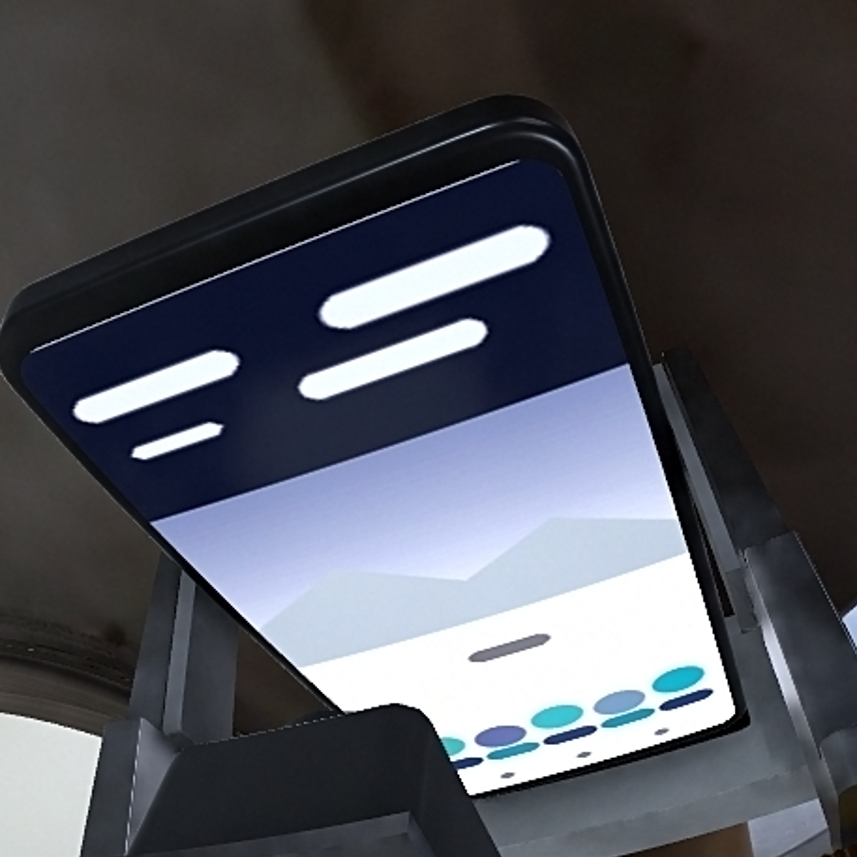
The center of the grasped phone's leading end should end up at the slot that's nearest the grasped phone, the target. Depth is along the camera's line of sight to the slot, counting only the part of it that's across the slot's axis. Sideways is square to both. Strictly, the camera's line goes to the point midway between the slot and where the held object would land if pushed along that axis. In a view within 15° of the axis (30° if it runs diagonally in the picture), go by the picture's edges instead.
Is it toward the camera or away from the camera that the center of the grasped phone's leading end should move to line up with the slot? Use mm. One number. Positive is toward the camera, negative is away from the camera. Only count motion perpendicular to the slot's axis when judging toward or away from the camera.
-2
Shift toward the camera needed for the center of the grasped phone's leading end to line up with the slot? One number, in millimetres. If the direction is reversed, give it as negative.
-2
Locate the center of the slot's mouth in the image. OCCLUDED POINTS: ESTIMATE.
[591, 755]
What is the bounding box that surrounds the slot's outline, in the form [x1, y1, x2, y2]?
[440, 699, 749, 802]
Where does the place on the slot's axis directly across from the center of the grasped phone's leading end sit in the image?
[588, 751]
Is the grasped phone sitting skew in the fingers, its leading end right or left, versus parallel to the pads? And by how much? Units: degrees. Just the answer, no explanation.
0°
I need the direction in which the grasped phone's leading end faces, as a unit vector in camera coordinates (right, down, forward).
[0.36, 0.72, 0.60]
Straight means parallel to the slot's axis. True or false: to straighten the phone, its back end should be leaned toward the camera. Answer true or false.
false
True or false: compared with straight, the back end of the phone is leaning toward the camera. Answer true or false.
true
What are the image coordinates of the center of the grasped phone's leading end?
[591, 756]
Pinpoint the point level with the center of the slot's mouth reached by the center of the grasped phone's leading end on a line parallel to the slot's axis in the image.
[594, 760]
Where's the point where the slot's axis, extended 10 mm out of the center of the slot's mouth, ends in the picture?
[581, 739]
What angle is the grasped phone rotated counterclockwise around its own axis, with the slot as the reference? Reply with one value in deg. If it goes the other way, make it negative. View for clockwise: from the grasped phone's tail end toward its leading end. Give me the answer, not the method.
2
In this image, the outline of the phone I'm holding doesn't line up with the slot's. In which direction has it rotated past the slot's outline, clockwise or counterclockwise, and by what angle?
Counterclockwise, 2°.
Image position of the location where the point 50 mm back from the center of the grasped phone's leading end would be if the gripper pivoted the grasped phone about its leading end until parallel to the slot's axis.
[532, 660]
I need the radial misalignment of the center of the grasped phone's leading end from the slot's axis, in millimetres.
2 mm
